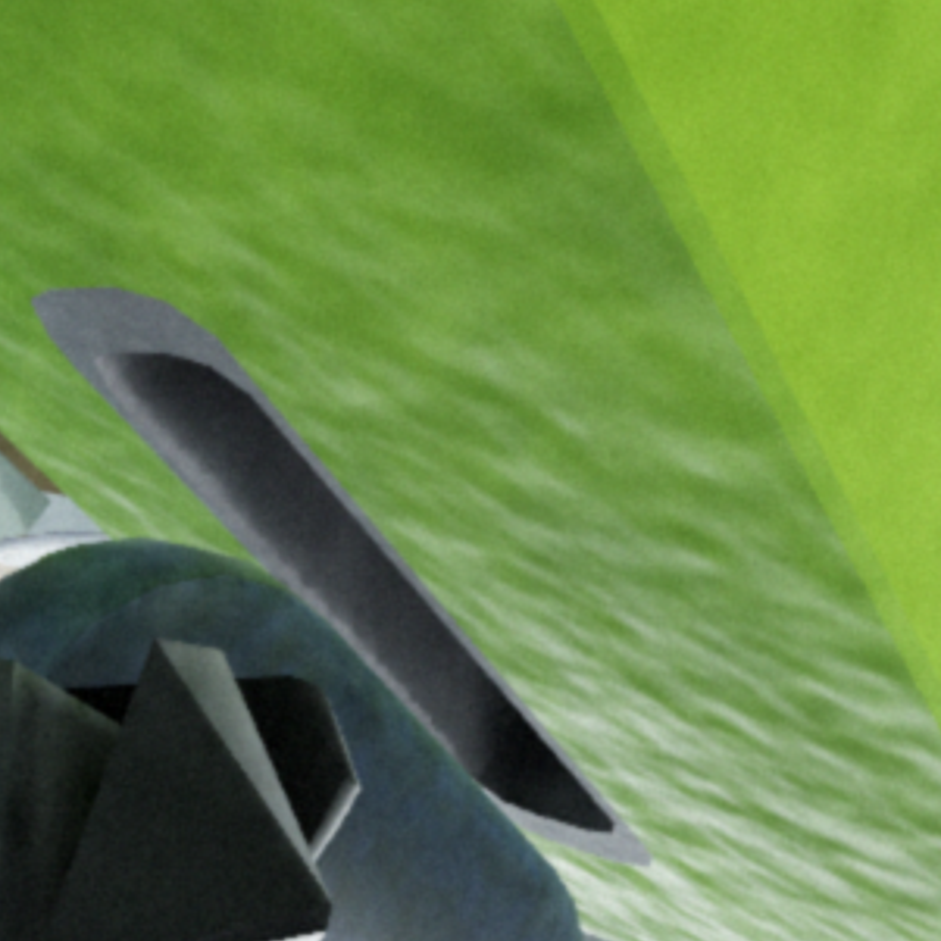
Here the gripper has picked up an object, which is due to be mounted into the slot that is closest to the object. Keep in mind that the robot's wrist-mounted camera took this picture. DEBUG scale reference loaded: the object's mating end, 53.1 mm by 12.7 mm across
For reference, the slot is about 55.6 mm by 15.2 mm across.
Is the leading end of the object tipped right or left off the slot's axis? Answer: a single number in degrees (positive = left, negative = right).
-0.4
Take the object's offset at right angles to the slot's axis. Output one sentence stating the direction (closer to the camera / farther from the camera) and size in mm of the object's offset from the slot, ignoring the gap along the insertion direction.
The object is 13 mm closer to the camera.
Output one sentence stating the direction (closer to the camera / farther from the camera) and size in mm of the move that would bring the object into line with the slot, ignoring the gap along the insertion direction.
Move it 13 mm farther from the camera.
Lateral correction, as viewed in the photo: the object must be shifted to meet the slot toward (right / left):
Left
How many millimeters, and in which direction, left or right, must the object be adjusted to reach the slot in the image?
5 mm, left
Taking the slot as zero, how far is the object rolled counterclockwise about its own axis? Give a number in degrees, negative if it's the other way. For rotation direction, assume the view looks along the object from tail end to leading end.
-0.6
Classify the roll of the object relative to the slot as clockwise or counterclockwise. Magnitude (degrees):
0.6° clockwise
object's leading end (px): (402, 727)
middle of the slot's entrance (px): (384, 626)
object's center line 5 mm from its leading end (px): (360, 795)
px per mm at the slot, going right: 14.0
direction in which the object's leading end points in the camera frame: [0.52, -0.81, 0.29]
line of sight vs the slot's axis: 71.0°
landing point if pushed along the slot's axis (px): (476, 607)
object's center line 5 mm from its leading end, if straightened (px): (360, 795)
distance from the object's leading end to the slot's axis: 13 mm
